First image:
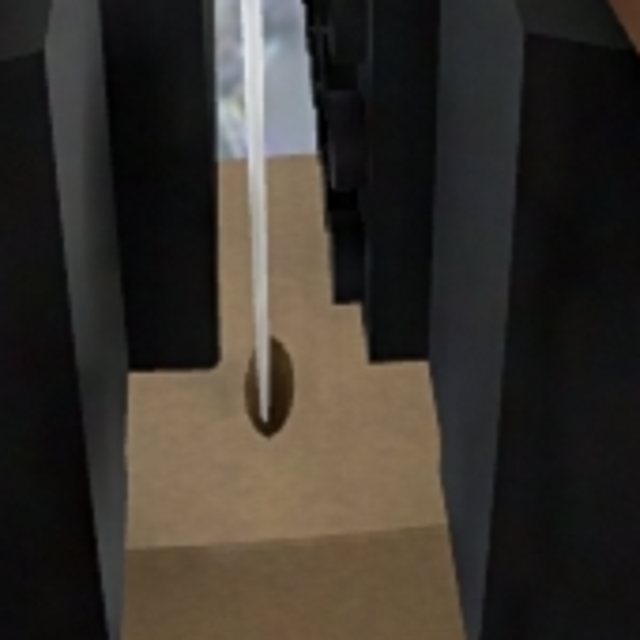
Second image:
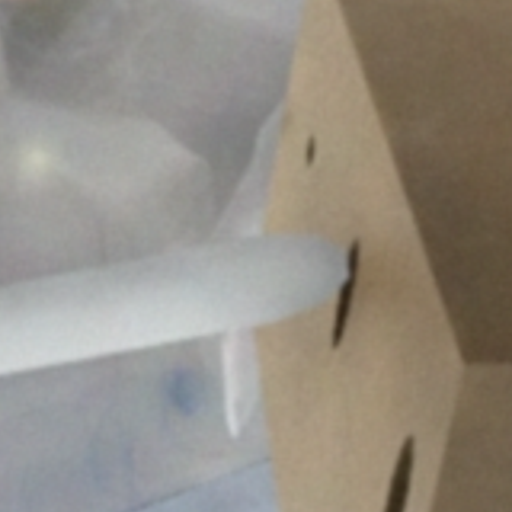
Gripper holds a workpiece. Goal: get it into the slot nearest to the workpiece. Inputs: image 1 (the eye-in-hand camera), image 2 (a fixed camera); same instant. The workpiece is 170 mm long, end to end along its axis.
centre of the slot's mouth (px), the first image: (269, 386)
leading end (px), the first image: (264, 412)
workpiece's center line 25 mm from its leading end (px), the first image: (253, 69)
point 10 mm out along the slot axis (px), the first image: (262, 284)
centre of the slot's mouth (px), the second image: (345, 294)
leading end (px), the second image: (347, 263)
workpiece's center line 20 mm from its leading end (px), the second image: (58, 320)
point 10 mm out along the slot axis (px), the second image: (204, 287)
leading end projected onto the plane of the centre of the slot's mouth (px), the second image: (353, 263)
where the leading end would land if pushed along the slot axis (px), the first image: (264, 417)
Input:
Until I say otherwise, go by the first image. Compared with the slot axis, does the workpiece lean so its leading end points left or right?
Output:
left
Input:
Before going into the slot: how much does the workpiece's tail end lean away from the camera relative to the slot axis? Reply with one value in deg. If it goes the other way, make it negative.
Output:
18.0
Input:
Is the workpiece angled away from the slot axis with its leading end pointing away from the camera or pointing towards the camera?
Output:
towards
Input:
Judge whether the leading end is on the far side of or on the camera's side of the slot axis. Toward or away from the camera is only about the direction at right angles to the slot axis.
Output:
camera's side
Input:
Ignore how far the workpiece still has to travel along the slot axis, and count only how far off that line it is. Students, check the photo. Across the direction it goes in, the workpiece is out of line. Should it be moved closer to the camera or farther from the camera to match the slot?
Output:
Farther
